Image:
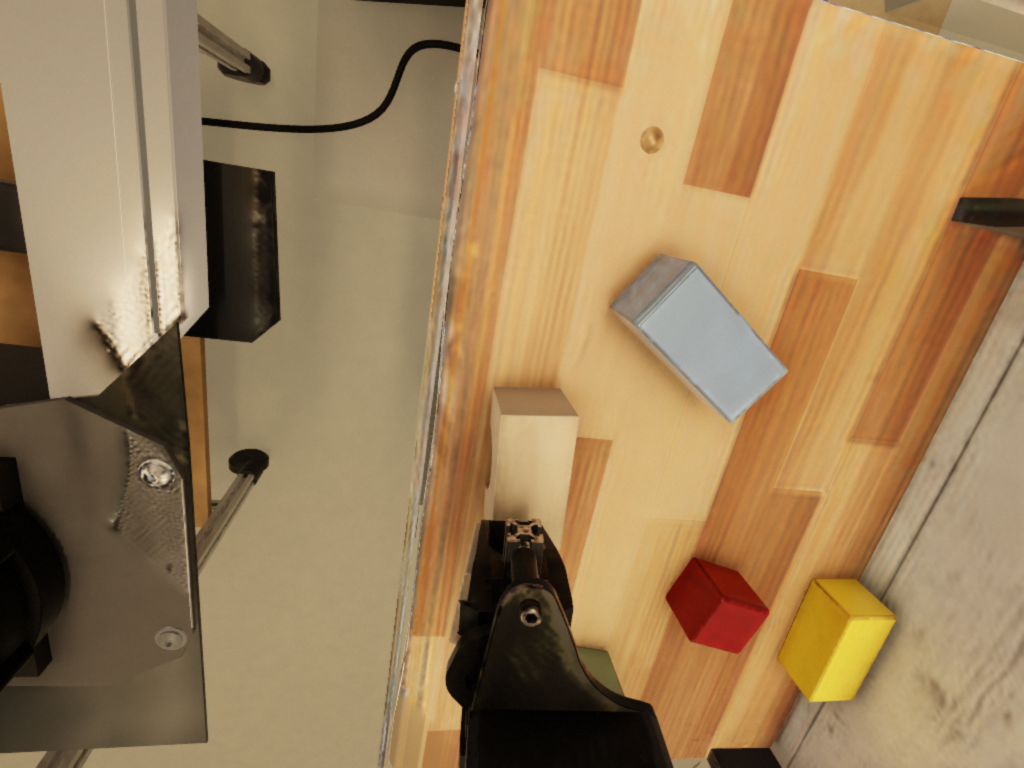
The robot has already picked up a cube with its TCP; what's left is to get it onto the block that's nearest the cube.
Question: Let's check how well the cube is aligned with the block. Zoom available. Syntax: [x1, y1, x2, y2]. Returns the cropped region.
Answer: [270, 280, 740, 750]
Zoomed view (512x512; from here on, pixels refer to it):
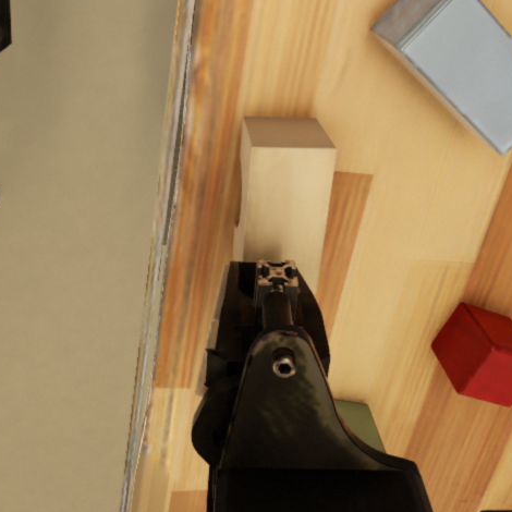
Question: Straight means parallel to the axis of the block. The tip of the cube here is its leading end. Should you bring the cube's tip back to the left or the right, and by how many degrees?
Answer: The left, 10°
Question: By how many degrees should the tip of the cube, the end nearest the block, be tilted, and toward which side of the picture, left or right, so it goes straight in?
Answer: 10° to the left
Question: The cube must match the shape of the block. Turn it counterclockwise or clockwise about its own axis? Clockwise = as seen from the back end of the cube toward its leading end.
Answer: Counterclockwise
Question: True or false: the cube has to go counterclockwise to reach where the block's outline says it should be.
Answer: True.
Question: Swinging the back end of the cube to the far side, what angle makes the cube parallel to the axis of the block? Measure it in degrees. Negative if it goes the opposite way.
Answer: +5
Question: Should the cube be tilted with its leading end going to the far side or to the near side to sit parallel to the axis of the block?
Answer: Near side
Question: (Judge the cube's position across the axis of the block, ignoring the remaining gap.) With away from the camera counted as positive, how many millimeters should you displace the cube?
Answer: -25.4 mm
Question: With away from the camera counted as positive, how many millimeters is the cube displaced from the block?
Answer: 25.4 mm
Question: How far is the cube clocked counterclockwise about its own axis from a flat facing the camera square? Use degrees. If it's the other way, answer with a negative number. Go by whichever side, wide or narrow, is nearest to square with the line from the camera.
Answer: -9
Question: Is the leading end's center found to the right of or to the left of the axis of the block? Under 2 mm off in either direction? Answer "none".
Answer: Left
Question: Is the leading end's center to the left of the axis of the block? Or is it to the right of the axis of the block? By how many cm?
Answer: Left, 1.75 cm
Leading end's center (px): (255, 306)
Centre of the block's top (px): (286, 226)
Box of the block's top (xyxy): [238, 147, 338, 298]
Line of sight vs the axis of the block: 35°
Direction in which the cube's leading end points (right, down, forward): [0.04, -0.31, 0.95]
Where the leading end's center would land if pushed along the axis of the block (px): (253, 295)
